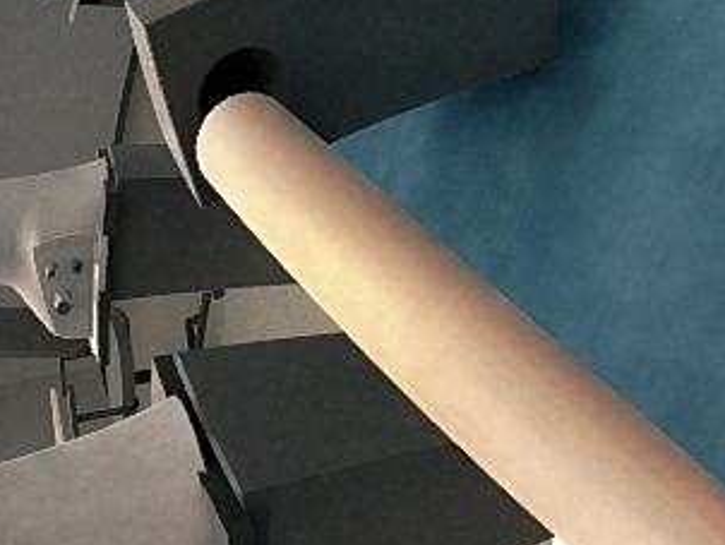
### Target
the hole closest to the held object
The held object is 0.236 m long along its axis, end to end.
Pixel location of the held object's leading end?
(230, 128)
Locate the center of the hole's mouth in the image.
(244, 96)
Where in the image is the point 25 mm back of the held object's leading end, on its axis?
(306, 206)
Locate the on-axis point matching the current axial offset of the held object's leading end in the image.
(253, 104)
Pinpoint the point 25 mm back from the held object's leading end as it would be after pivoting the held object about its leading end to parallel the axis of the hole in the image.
(274, 180)
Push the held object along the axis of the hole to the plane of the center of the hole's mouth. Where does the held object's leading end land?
(222, 118)
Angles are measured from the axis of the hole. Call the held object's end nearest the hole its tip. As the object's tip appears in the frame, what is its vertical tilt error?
Tip tilted up
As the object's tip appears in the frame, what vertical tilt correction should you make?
Tip tilted down
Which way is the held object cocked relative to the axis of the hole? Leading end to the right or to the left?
Left
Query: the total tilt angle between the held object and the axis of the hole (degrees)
16.1
